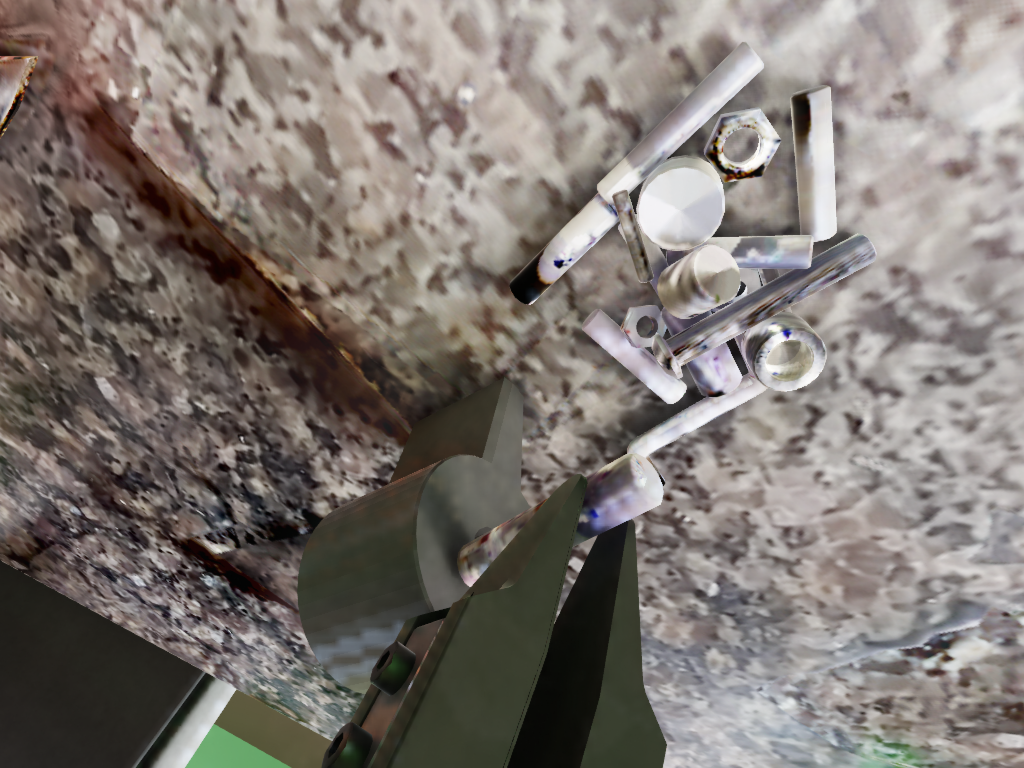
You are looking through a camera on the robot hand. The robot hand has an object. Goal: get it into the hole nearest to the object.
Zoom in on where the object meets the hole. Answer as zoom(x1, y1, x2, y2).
zoom(360, 480, 530, 650)
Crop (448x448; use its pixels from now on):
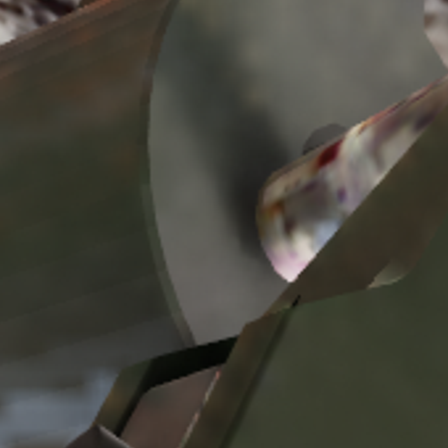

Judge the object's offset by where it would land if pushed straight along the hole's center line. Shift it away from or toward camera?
Away

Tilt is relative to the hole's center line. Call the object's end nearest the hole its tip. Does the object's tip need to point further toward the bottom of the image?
No

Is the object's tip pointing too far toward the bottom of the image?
Yes

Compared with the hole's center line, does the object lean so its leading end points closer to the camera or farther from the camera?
Farther

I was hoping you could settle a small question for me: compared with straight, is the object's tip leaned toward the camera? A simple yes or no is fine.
No

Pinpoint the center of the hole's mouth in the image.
(346, 194)

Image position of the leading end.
(298, 232)

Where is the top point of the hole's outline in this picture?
(325, 123)

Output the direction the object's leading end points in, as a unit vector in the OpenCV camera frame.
[-0.69, 0.51, 0.52]

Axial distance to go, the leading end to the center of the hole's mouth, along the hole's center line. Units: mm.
1.6 mm

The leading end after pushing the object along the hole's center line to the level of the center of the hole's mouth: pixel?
(283, 237)
